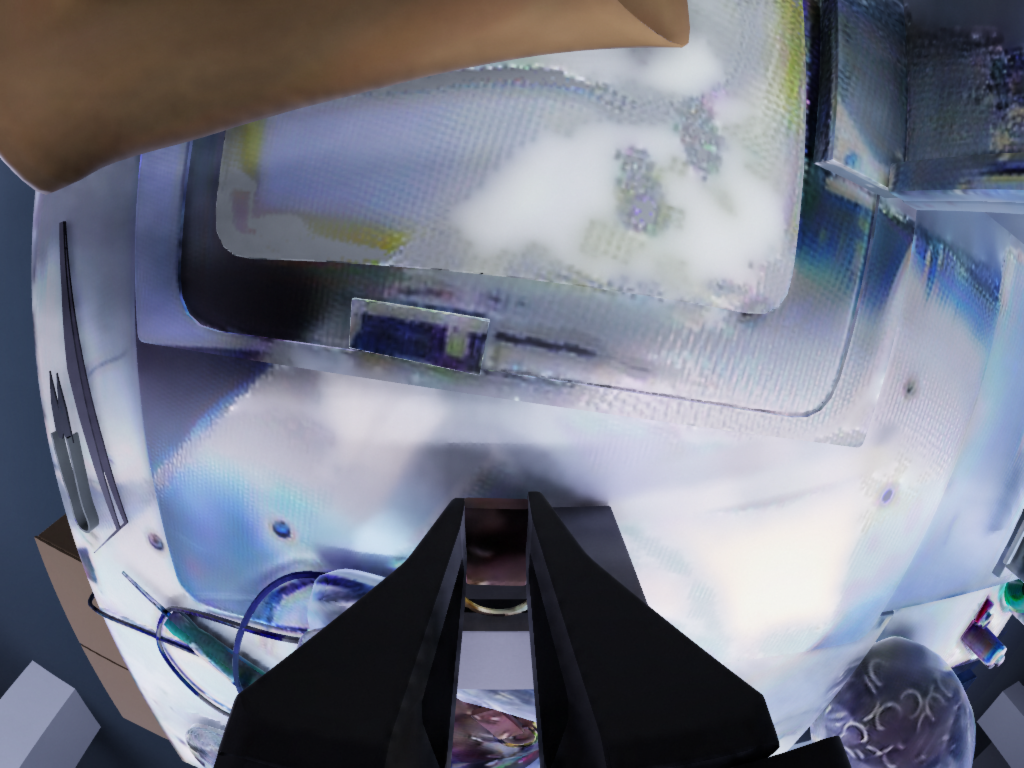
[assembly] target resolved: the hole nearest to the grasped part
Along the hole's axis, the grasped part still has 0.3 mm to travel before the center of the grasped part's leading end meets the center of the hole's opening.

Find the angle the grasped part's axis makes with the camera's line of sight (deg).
33.4°
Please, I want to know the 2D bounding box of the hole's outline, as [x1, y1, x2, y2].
[452, 598, 541, 612]
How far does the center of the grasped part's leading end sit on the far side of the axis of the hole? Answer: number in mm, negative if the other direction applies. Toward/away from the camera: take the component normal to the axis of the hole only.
-4.4
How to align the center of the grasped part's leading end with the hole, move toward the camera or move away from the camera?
Away
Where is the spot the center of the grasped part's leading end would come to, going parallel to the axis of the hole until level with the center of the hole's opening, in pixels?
(497, 615)
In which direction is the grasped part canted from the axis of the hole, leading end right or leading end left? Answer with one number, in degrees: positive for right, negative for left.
-0.1
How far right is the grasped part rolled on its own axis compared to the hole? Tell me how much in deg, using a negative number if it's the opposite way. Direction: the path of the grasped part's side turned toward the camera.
-1.5
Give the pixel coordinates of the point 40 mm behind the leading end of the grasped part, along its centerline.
(496, 523)
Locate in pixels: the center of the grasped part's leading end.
(497, 615)
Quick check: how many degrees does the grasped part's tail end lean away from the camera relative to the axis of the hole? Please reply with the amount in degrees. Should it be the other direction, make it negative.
-11.9
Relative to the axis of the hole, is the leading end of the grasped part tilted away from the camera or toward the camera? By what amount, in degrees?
Away, 11.9°
